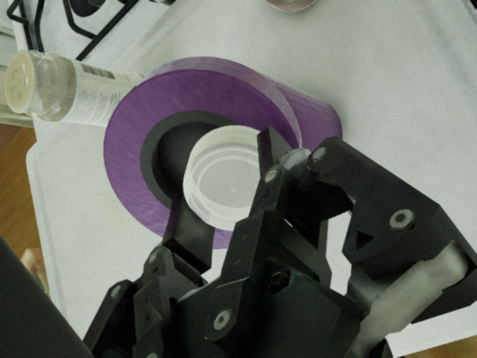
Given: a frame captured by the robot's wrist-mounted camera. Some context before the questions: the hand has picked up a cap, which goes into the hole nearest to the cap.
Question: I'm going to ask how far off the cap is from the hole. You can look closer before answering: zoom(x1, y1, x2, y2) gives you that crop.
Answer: zoom(100, 10, 390, 300)
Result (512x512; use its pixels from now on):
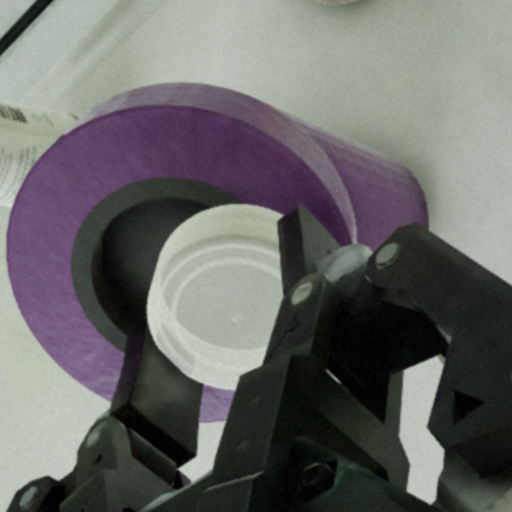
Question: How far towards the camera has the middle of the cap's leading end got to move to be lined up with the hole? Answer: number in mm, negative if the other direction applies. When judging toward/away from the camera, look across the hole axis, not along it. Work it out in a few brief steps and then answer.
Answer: Leading end at (240, 282), hole at (177, 280)
Gap along the axis ≈ 5.5 mm
Pushed straight in, it lands at (243, 272)
Its miss has a component of 29.2 px nearer to the camera
Scale that way ≈ 3.29 px/mm
Offset = 29.2 / 3.29 = 8.9 mm
=> -8.9
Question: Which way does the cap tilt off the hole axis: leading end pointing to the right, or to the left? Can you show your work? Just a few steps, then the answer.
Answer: Leading end at (240, 282)
10 mm back along its center line: (238, 301)
If it were straight, that would be at (235, 301)
The difference has a component of 3.1 px to the right
At about 4.04 px/mm, that's 3.1 / 4.04 = 0.8 mm
Its back end leans asin(0.8 / 10) = 5° that way, so its leading end points to the left
=> left
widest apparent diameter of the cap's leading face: 170 px
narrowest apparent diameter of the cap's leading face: 148 px
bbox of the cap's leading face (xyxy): [156, 203, 326, 352]
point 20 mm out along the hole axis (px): (162, 318)
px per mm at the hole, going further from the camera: 3.2
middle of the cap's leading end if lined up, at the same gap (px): (173, 290)
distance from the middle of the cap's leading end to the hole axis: 18.1 mm
